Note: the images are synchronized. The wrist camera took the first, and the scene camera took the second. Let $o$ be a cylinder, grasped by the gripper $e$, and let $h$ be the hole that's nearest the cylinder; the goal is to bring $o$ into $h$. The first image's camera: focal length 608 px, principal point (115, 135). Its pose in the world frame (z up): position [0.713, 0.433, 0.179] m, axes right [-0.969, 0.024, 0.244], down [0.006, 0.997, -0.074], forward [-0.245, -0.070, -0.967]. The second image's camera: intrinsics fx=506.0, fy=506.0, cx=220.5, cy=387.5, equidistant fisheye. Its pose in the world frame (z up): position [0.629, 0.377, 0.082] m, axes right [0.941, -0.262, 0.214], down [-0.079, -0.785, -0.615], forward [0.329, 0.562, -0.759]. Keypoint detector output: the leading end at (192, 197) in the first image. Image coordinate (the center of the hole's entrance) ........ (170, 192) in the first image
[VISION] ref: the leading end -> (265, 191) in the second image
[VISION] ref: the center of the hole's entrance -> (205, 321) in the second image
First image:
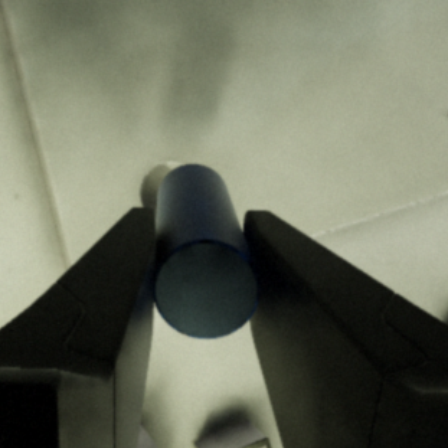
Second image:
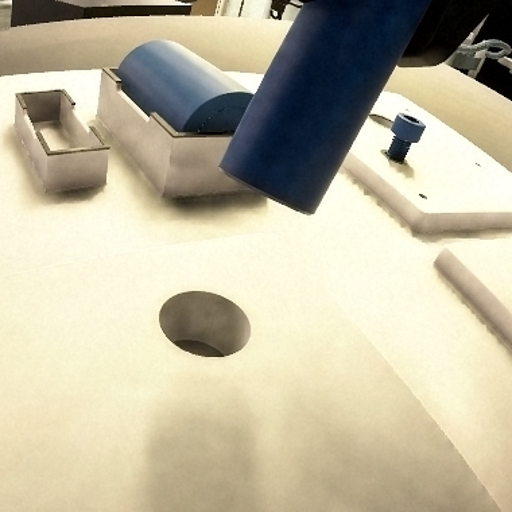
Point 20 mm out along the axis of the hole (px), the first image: (197, 193)
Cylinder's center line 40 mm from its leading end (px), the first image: (202, 267)
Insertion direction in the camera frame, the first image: [-0.24, 0.07, 0.97]
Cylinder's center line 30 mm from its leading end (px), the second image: (356, 23)
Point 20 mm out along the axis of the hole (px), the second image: (230, 230)
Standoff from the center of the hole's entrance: 27 mm
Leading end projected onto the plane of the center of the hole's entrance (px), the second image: (225, 318)
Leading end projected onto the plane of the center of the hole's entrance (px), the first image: (156, 195)
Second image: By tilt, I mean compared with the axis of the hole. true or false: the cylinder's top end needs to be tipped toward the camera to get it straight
true
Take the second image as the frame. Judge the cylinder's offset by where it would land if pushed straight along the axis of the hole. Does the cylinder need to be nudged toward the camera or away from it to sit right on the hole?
Toward it
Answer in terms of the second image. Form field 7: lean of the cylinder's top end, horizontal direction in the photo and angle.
Right, 10°
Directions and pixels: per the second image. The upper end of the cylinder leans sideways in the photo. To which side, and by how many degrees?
Right, 10°
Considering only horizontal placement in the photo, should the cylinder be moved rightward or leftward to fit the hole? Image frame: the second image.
It should be moved leftward.
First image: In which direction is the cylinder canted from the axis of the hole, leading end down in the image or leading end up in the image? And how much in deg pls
Up, 16°
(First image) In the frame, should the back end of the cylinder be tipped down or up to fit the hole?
up
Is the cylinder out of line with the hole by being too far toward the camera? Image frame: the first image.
Yes
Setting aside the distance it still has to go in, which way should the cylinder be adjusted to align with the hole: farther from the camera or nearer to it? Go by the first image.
Farther
